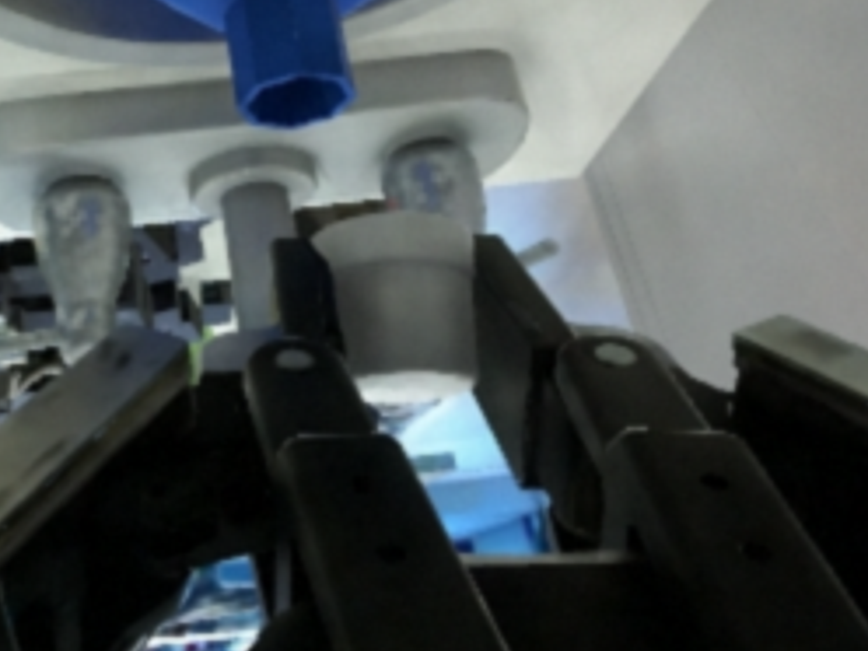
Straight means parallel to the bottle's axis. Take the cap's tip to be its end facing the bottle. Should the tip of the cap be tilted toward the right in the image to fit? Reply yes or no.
no
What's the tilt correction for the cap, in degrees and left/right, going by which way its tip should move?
6° left
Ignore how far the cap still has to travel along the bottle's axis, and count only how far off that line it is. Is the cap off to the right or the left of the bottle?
It's off to the right.
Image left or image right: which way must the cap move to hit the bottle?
Image left
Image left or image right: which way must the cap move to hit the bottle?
Image left
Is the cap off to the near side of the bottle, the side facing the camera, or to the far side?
far
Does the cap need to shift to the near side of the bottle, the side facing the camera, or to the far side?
near
